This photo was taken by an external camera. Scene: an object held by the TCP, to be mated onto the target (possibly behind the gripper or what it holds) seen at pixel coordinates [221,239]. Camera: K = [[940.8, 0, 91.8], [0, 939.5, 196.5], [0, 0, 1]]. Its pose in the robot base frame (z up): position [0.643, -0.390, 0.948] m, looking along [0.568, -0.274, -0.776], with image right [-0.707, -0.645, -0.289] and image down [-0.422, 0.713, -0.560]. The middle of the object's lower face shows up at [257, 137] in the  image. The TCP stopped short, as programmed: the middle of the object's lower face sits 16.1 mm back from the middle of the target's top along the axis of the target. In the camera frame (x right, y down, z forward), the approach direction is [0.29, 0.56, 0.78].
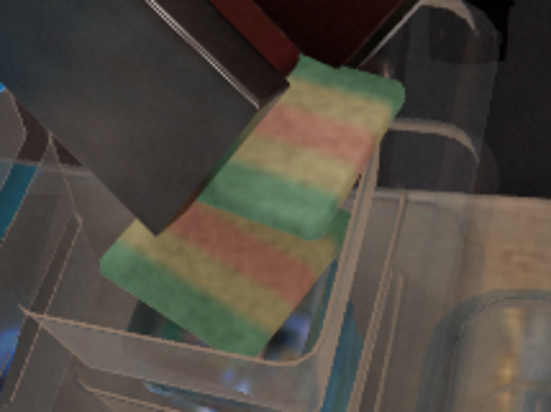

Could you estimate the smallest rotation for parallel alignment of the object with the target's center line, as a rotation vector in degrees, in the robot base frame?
[-12, 2, 0]
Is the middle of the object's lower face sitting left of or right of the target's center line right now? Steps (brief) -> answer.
Leading end at [257, 137], target at [221, 239]
Gap along the axis ≈ 16.1 mm
Pushed straight on, it lands at [279, 226]
Its miss has a component of 59.7 px right
Scale that way ≈ 9.14 px/mm
Offset = 59.7 / 9.14 = 6.5 mm
Answer: right
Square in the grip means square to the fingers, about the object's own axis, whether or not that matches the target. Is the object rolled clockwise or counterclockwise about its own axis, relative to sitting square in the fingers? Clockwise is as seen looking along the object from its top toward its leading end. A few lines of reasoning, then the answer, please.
Across its leading end, its midline runs from [161, 106] to [364, 171]
Square in the fingers, that would run from [176, 92] to [350, 187]
So it's rolled about 13° counterclockwise
Answer: counterclockwise
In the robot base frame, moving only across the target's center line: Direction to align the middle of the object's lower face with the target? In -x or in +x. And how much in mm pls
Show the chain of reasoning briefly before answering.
Move right ≈ -6.5 mm, along [-0.64, -0.77, 0.00]
Move away from the camera ≈ 0.5 mm, along [0.77, -0.64, 0.00]
x: -6.5 × -0.64 + 0.5 × 0.77 = 4.5 mm
Answer: 4.5 mm +x
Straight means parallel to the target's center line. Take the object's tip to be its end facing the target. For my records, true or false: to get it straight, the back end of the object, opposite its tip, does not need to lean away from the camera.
True
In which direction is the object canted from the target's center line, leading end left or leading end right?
left
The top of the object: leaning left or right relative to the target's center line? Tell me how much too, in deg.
10° right
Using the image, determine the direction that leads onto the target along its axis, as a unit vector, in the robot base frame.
[0.00, 0.00, -1.00]
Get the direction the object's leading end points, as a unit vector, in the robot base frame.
[0.03, 0.20, -0.98]
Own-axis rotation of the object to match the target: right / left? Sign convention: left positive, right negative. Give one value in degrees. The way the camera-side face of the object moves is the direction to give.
+11
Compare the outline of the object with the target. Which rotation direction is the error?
Counterclockwise
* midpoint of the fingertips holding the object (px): [319, 69]
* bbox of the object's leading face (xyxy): [107, 48, 405, 248]
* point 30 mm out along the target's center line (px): [158, 57]
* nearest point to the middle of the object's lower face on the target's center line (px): [191, 153]
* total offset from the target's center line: 6.6 mm
